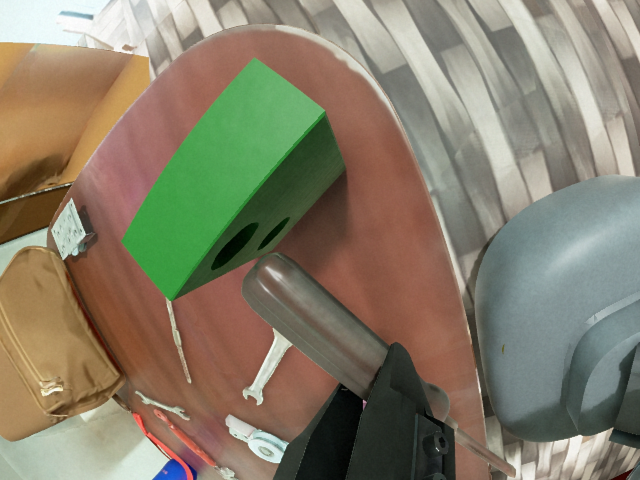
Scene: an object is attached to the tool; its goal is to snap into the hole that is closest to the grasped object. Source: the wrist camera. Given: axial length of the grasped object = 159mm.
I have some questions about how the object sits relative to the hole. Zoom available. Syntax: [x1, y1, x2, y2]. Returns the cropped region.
[160, 180, 410, 430]
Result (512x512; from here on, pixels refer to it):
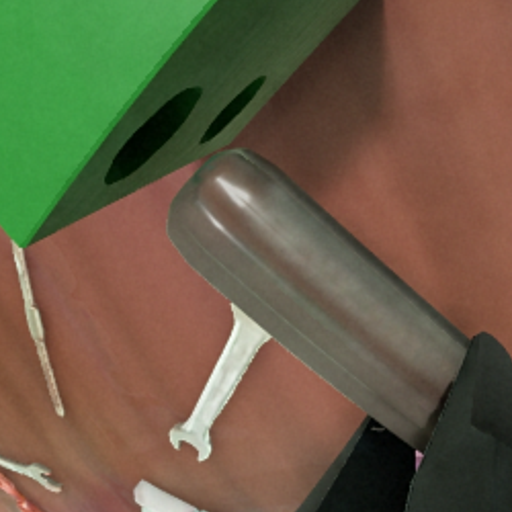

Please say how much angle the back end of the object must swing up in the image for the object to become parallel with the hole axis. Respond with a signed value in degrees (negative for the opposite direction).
-1
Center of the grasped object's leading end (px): (194, 178)
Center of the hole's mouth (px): (154, 135)
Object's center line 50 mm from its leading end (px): (428, 384)
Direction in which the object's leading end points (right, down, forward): [-0.74, -0.67, 0.03]

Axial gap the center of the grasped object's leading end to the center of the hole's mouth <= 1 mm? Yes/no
No
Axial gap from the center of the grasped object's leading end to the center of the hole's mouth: 9.4 mm
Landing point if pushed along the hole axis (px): (152, 136)
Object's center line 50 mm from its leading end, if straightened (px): (424, 387)
